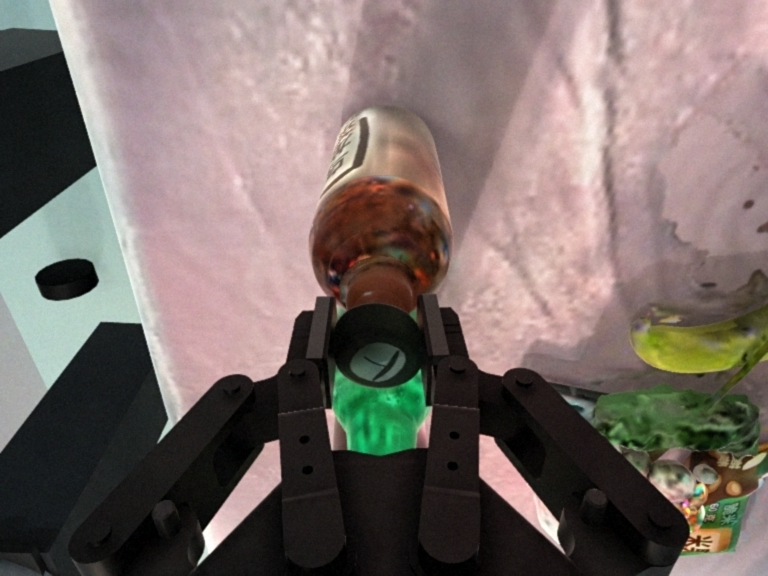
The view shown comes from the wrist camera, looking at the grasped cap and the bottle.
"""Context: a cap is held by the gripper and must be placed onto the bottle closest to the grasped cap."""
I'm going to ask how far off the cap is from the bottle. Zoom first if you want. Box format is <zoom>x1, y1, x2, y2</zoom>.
<zoom>330, 260, 480, 410</zoom>
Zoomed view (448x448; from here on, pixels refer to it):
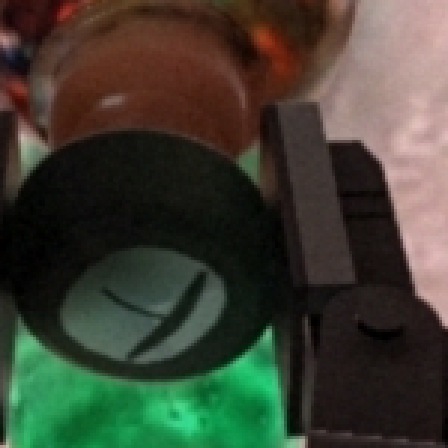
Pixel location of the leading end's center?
(140, 211)
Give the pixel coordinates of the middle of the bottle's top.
(146, 157)
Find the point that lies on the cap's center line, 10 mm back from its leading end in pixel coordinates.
(141, 271)
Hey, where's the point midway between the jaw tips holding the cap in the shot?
(140, 195)
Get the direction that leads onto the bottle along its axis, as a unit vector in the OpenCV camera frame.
[0.00, -0.54, 0.84]
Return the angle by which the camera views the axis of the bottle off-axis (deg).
36
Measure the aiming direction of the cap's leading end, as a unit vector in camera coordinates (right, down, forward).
[-0.02, -0.64, 0.77]
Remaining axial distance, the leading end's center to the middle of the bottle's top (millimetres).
11.4 mm
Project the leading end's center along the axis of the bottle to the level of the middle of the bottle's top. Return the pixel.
(142, 157)
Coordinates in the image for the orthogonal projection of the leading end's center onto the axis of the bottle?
(144, 212)
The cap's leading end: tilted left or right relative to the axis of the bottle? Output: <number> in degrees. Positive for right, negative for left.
-1
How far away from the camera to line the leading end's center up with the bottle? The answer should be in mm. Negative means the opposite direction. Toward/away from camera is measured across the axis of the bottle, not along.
0.1
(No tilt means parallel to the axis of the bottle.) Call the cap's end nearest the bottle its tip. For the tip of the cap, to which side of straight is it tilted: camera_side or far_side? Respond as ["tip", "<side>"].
["tip", "camera_side"]
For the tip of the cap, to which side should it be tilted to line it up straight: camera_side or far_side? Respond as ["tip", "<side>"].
["tip", "far_side"]
